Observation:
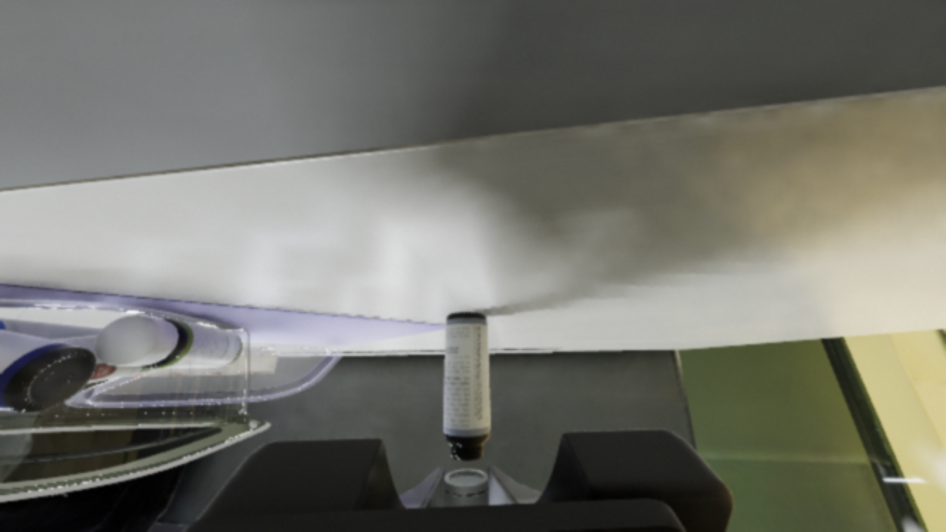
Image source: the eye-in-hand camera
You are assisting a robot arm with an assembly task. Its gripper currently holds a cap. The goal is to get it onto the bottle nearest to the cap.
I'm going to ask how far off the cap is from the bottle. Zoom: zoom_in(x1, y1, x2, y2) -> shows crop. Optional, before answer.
zoom_in(370, 382, 520, 532)
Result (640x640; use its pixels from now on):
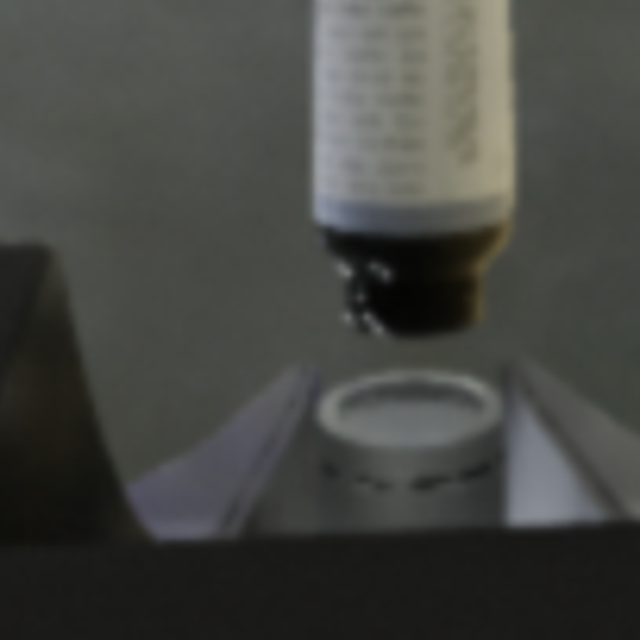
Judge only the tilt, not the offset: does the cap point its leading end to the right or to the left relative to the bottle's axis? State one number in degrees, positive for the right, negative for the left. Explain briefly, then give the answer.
Leading end at (411,406)
10 mm back along its center line: (411,515)
If it were straight, that would be at (411,516)
The difference has a component of 0.5 px to the right
At about 9.25 px/mm, that's 0.5 / 9.25 = 0.1 mm
Its back end leans asin(0.1 / 10) = 1° that way, so its leading end points to the left
Answer: -1
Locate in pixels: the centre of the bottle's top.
(414,315)
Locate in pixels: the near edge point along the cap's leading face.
(411,446)
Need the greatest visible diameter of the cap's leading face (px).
192
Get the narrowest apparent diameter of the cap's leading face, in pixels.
75
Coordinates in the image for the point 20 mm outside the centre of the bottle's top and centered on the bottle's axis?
(414,522)
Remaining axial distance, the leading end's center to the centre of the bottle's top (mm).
7.0 mm
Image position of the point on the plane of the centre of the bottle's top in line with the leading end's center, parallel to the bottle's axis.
(410,332)
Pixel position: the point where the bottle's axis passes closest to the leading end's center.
(414,385)
